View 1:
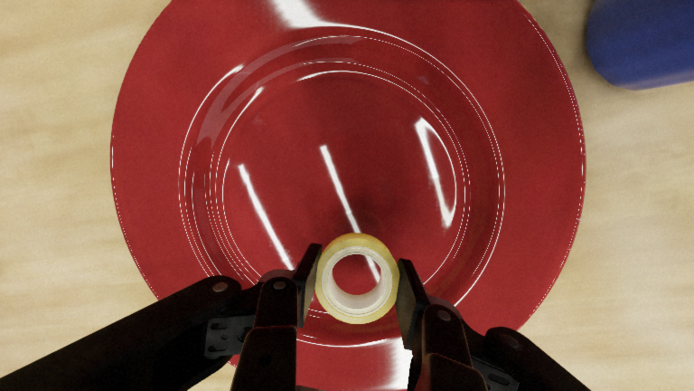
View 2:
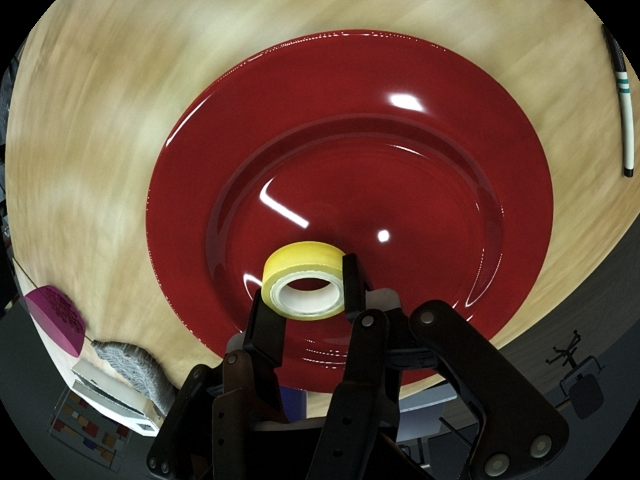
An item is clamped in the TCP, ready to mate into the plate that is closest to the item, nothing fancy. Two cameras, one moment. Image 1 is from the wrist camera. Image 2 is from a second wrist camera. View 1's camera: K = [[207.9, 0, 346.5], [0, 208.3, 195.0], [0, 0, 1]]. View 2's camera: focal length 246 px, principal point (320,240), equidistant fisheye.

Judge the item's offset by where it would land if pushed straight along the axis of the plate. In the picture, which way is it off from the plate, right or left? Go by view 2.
left
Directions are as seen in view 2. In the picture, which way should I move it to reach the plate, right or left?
right
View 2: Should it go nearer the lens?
No
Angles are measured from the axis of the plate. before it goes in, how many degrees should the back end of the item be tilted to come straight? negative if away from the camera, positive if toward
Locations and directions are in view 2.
+10°
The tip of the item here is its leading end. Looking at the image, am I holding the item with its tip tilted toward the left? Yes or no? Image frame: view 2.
Yes
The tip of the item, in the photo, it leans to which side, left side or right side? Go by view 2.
left
